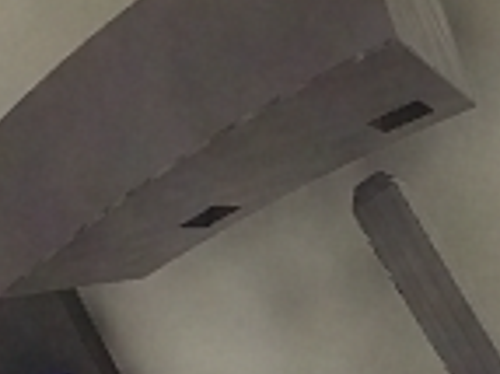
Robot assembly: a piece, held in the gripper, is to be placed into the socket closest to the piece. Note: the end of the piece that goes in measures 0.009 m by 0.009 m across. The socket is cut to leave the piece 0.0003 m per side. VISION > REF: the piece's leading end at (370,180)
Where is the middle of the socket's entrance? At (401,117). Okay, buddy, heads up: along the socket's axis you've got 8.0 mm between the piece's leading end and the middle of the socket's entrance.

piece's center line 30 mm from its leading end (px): (459,327)
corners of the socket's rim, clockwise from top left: (364,124), (417,99), (435,111), (386,133)
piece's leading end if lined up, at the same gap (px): (415,159)
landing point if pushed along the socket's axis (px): (356,138)
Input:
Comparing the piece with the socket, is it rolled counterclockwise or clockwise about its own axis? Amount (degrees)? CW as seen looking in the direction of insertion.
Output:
Hard to tell from this view: probably between 21° clockwise and 11° counterclockwise. A closer look or another angle would help.
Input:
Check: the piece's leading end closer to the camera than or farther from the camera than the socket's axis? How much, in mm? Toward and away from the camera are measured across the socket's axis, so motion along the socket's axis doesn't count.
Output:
farther, 3 mm
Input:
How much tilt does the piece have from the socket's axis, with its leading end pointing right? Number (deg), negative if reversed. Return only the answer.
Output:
-11
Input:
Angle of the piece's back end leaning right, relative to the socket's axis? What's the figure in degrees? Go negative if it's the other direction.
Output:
11
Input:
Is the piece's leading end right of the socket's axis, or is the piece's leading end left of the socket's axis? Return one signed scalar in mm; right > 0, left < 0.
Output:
-8
